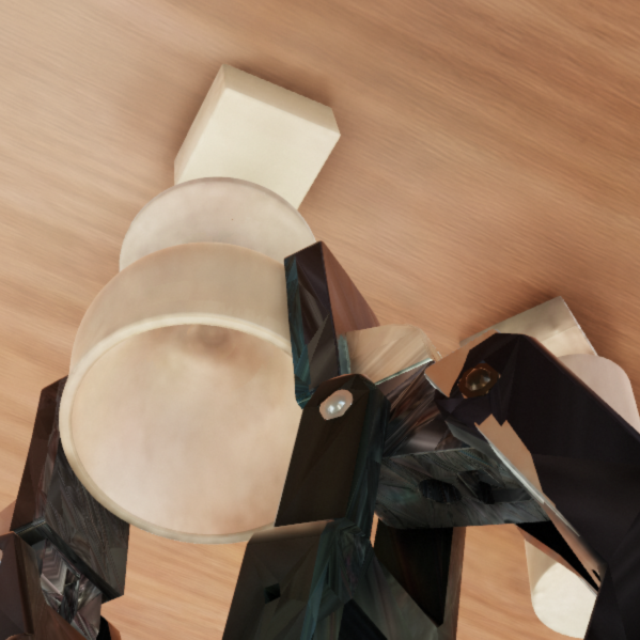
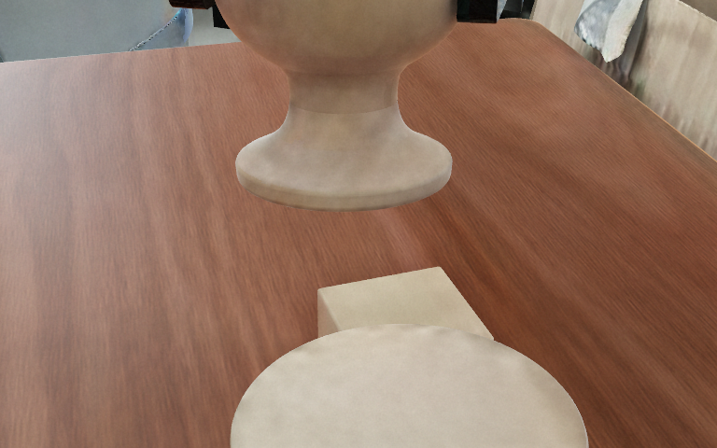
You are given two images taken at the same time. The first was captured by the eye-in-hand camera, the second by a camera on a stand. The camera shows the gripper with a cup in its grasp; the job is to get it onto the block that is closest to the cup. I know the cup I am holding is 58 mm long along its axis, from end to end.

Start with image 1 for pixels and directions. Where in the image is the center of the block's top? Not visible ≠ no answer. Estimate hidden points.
(256, 163)
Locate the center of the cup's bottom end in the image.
(219, 264)
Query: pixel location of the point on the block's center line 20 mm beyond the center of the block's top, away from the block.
(262, 207)
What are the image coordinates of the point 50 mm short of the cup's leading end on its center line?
(202, 408)
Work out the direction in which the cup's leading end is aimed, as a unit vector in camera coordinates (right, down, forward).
[0.13, -0.45, 0.88]
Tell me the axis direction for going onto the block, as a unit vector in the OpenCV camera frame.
[0.03, -0.53, 0.85]
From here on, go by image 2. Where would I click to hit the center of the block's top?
(402, 311)
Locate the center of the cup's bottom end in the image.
(344, 175)
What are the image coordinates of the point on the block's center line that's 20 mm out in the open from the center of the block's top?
(404, 227)
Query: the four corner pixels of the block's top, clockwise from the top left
(315, 287), (441, 264), (497, 337), (358, 366)
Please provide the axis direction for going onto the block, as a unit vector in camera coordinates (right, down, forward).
[0.01, 0.87, 0.49]
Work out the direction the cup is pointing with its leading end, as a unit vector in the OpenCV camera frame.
[0.01, 0.93, 0.38]
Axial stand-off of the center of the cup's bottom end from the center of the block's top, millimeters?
31 mm
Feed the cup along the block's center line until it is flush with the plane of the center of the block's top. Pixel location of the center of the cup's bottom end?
(346, 306)
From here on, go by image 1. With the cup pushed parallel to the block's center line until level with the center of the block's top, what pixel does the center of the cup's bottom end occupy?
(215, 191)
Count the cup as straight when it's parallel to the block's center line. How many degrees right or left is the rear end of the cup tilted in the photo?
5° left.
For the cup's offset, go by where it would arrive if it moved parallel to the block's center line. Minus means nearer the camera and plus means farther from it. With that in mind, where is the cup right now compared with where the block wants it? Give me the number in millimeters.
+6 mm
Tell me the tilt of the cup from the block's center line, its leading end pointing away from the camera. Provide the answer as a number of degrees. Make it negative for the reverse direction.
+6
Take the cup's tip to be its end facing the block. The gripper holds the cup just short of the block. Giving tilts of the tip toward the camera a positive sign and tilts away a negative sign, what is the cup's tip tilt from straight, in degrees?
-6°
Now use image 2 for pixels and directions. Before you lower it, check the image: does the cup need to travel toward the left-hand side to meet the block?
No
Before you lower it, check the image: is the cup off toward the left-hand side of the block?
Yes
